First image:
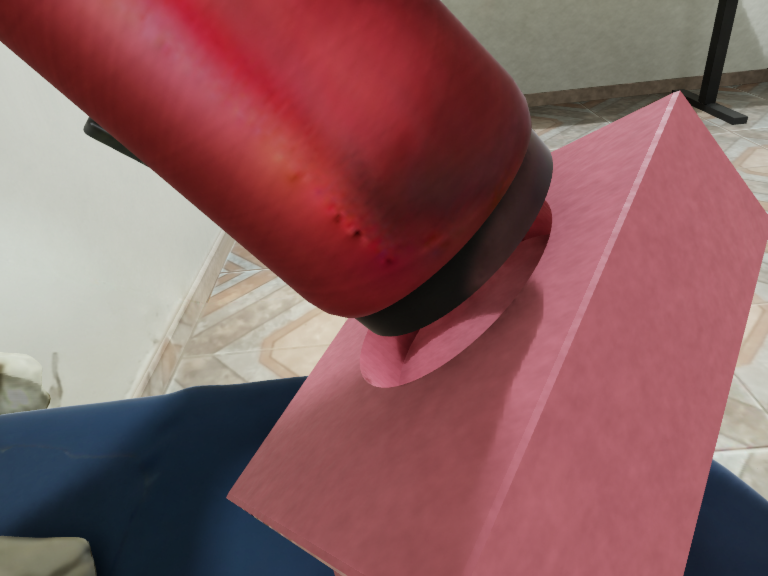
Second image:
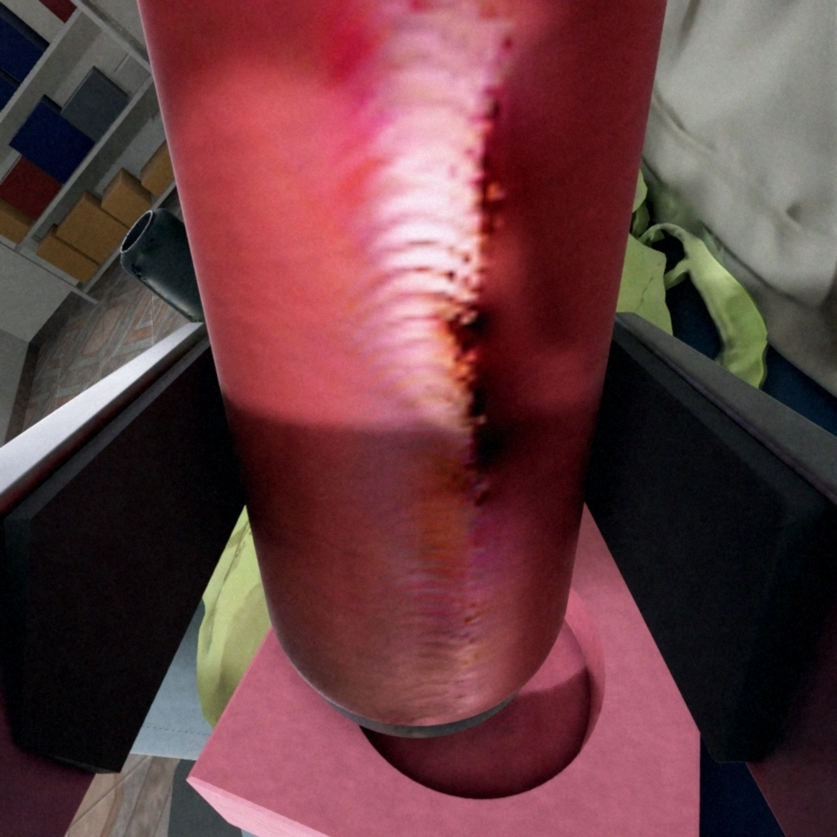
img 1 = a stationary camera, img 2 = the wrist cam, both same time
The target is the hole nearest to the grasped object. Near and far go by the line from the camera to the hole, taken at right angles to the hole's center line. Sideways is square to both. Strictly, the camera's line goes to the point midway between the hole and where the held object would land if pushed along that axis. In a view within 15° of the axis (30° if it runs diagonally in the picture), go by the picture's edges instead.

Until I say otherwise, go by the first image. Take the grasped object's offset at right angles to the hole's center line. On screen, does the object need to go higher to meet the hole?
No
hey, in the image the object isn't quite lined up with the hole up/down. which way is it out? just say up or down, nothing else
up
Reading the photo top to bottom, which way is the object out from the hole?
Toward the top
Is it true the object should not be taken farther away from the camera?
No
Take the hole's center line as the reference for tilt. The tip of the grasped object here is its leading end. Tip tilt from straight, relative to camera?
5° away from the camera.
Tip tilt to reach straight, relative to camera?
5° toward the camera.
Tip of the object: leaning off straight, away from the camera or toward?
Away
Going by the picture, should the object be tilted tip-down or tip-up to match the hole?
tip-down
